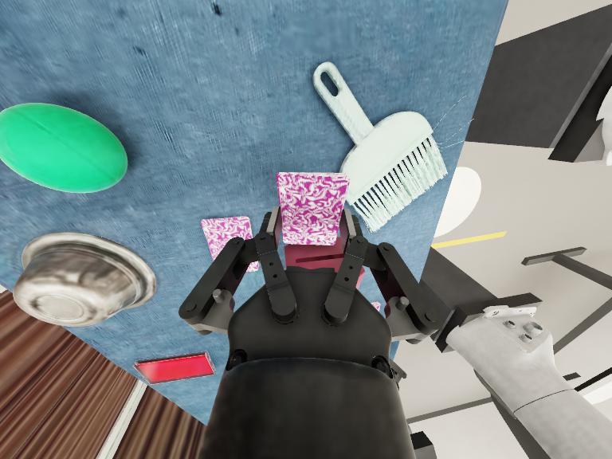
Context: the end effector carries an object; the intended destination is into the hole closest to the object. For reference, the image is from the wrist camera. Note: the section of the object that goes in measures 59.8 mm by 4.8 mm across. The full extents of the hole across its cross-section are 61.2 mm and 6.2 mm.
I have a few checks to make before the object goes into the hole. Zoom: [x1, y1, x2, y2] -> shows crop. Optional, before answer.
[260, 160, 420, 320]
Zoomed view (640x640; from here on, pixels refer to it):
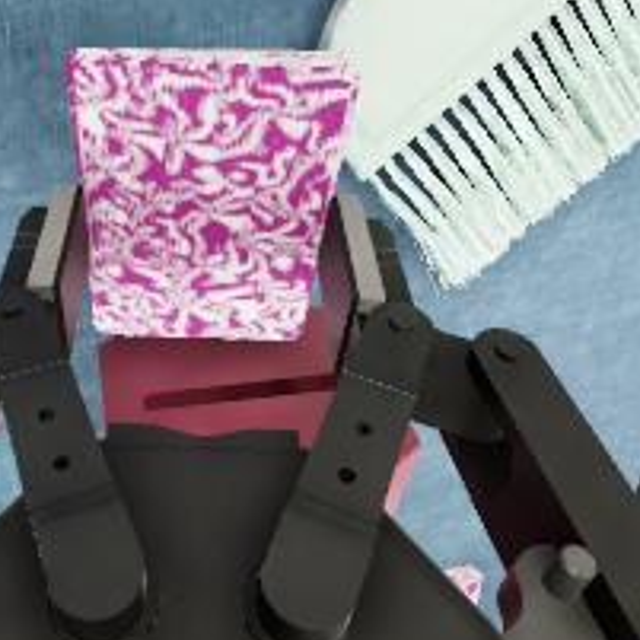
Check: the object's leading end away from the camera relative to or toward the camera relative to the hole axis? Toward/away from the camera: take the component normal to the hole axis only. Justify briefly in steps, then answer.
Leading end at [198, 332], hole at [250, 391]
Gap along the axis ≈ 10.1 mm
Pushed straight in, it lands at [197, 355]
Its miss has a component of 29.6 px away from the camera
Scale that way ≈ 2.63 px/mm
Offset = 29.6 / 2.63 = 11.3 mm
Answer: away
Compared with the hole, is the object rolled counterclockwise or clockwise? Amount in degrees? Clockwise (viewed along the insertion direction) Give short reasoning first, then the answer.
Across its leading end, its midline runs from [101, 329] to [296, 334]
Matched to the hole, that would run from [101, 343] to [292, 321]
So it's rolled about 10° clockwise
Answer: clockwise, 10°
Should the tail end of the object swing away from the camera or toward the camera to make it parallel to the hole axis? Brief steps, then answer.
If it were straight, the object would be seen about 44° from end-on
It's seen about 38° from end-on
Its tail end leans 44 - 38 = 6° toward the camera, so its leading end points away from the camera
Answer: away
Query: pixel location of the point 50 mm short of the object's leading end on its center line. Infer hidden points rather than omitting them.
[205, 200]
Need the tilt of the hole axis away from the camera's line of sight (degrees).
40°
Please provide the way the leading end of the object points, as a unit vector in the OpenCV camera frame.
[-0.02, 0.68, 0.74]
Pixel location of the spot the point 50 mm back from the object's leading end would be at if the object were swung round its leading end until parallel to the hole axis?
[207, 188]
